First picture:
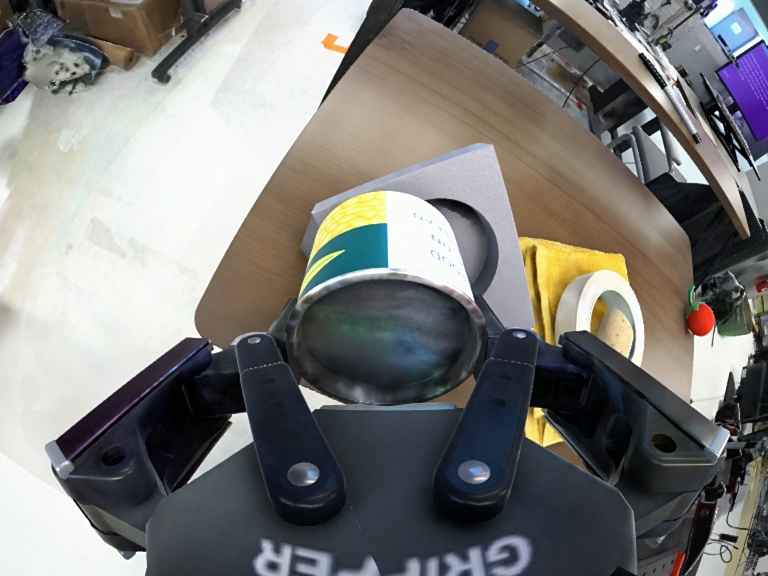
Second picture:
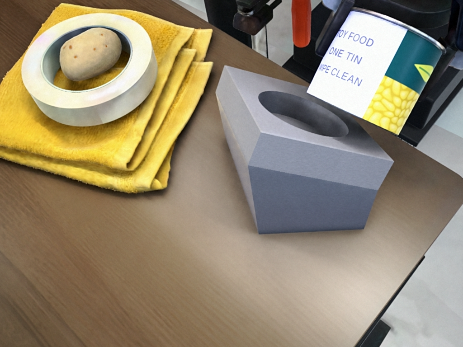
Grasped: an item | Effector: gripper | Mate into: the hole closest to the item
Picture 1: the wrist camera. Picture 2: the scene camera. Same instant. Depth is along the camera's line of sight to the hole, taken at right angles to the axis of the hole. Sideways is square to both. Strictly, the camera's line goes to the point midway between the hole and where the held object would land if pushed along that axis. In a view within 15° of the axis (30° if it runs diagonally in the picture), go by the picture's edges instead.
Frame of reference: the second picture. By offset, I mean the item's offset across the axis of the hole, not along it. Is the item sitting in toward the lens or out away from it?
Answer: in

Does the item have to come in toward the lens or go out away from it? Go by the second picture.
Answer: out

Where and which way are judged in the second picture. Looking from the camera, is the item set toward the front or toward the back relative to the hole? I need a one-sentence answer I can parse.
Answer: It is set toward the front.

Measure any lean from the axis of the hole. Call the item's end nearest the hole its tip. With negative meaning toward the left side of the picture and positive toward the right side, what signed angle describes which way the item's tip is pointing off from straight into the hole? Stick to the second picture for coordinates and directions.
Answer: -1.7°

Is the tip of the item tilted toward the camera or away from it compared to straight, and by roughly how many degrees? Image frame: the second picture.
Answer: Toward the camera, 15.2°

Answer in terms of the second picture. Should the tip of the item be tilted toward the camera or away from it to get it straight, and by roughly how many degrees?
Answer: Away from the camera, 15.2°

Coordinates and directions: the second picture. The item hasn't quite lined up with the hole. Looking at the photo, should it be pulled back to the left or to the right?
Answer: It should be pulled back to the left.

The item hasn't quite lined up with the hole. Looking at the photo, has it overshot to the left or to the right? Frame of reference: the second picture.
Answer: It has overshot to the right.
